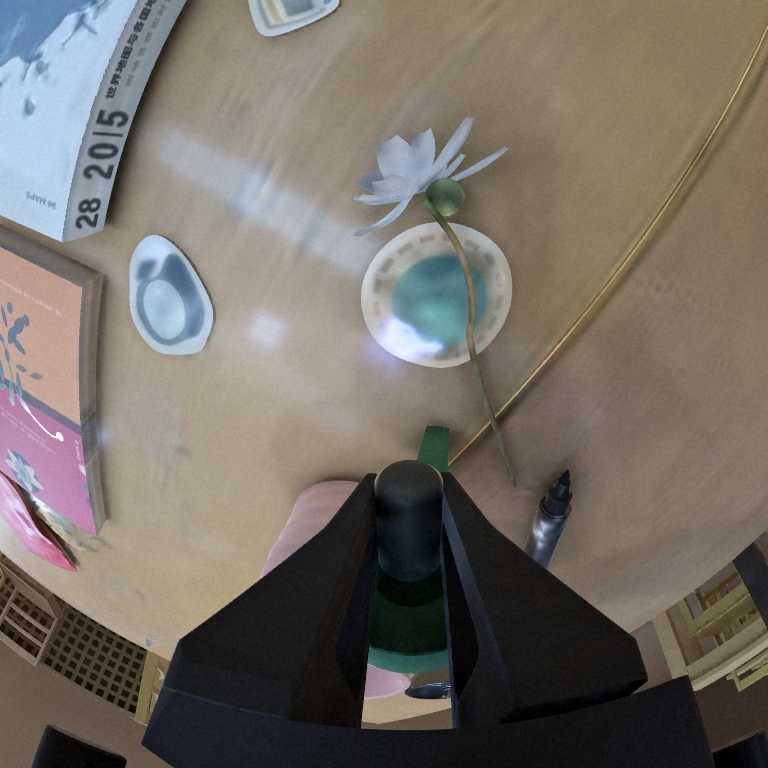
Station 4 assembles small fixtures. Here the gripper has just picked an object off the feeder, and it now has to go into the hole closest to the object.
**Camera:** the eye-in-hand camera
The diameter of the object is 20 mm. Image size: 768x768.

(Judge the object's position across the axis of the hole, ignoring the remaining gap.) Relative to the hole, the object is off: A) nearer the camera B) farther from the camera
B
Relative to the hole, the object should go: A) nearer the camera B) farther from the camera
A
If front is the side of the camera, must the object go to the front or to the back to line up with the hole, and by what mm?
To the front, 4 mm.
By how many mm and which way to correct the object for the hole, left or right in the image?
1 mm right
